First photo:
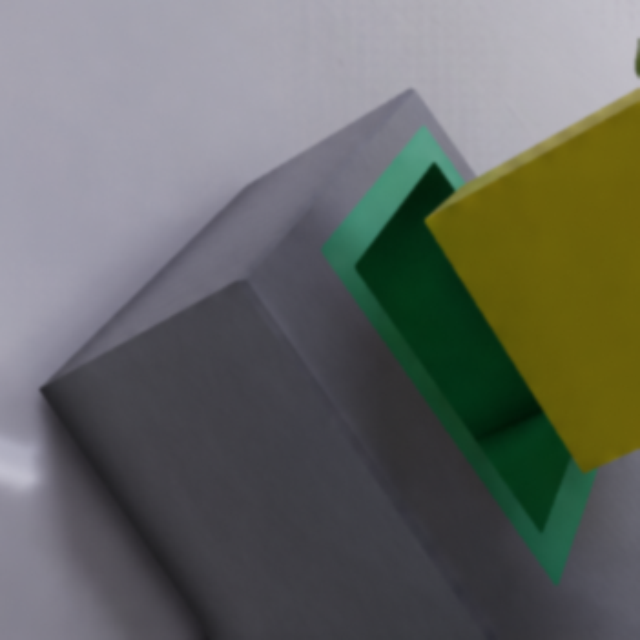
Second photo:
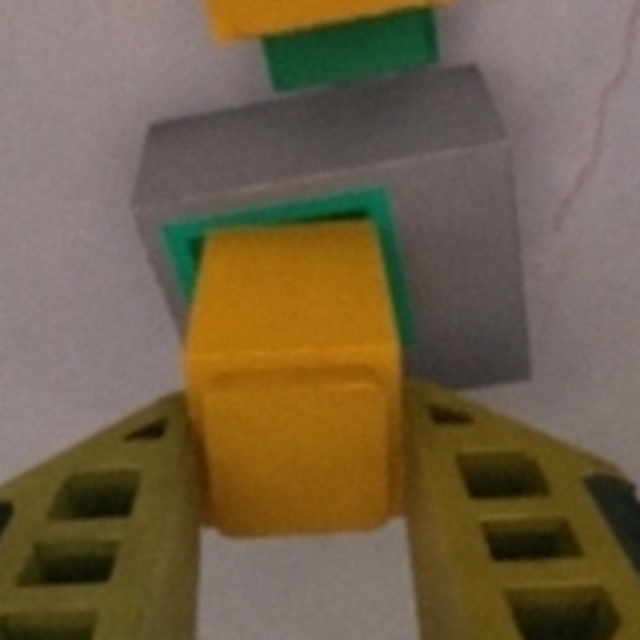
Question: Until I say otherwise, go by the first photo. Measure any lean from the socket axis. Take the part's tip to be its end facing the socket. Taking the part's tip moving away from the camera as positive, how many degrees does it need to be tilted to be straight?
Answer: 12.2°
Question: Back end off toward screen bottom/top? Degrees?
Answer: Toward screen top, 1.9°
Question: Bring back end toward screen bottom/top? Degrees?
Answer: Toward screen bottom, 1.9°
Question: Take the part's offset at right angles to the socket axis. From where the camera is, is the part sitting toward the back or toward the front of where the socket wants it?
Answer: back
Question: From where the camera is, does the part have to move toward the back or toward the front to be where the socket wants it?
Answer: front
